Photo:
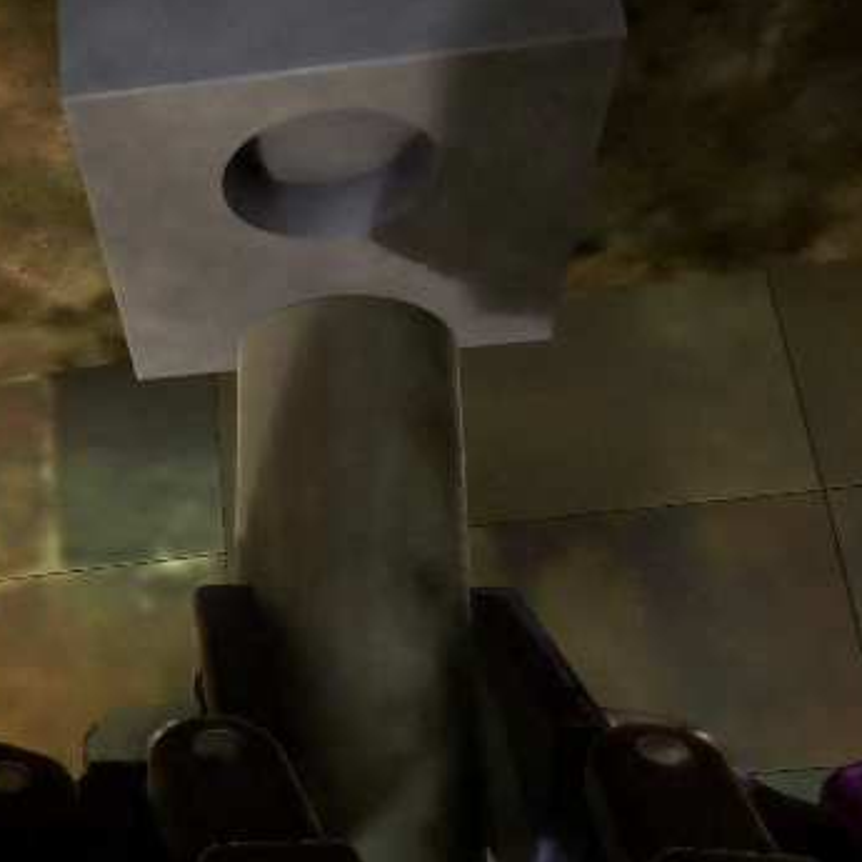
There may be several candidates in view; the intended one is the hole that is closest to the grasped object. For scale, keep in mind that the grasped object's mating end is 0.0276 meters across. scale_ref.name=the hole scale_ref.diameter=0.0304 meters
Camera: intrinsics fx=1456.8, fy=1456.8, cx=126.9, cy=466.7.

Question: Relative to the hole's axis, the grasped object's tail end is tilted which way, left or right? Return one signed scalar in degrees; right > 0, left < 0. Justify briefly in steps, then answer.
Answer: Leading end at (346, 348)
50 mm back along its center line: (354, 731)
If it were straight, that would be at (391, 730)
The difference has a component of 37.0 px left
At about 8.91 px/mm, that's 37.0 / 8.91 = 4.2 mm
Its tail end leans asin(4.2 / 50) = 5° that way, so its leading end points right
=> -5
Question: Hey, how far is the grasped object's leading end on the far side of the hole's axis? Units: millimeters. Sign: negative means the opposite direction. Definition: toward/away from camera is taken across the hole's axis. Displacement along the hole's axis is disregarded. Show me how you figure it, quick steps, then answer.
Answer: Leading end at (346, 348), hole at (329, 177)
Gap along the axis ≈ 31.0 mm
Pushed straight in, it lands at (323, 152)
Its miss has a component of 25.9 px towards the camera
Scale that way ≈ 4.34 px/mm
Offset = 25.9 / 4.34 = 6.0 mm
=> -6.0
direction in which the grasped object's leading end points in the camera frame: [0.05, -0.90, 0.42]
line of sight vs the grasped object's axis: 60°
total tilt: 5°
